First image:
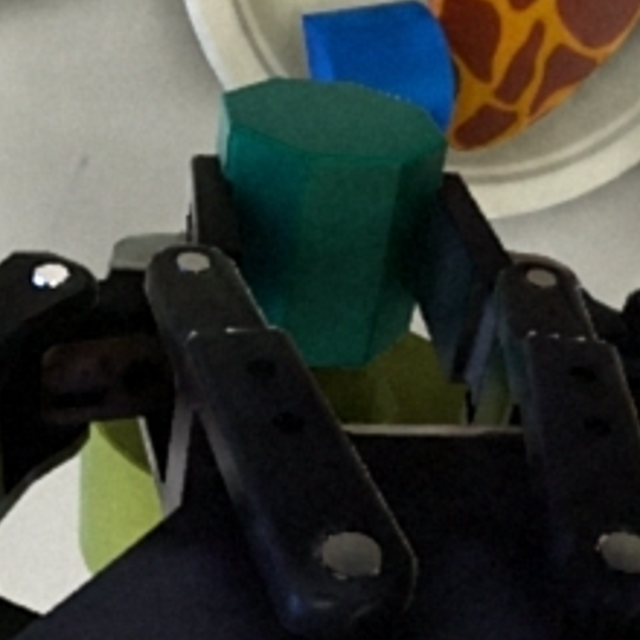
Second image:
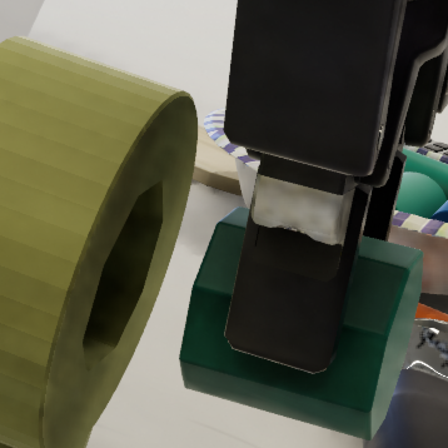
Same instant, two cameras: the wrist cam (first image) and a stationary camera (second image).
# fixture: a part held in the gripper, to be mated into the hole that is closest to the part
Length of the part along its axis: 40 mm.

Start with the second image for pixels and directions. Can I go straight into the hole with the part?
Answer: Not yet. Swing the part's tail end 5° down in the image and 2° away from the camera, pivoting on its leading end. Shift the part 2 mm down in the image. Then slide it straight in.
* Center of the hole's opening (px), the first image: [290, 386]
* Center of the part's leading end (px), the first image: [303, 310]
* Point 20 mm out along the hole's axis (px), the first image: [303, 297]
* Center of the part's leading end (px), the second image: [208, 298]
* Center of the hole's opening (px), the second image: [124, 278]
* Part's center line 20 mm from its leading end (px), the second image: [301, 323]
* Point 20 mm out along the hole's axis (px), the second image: [213, 311]
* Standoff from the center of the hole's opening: 18 mm
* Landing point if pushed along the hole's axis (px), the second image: [127, 268]
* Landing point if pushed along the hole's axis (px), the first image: [291, 392]
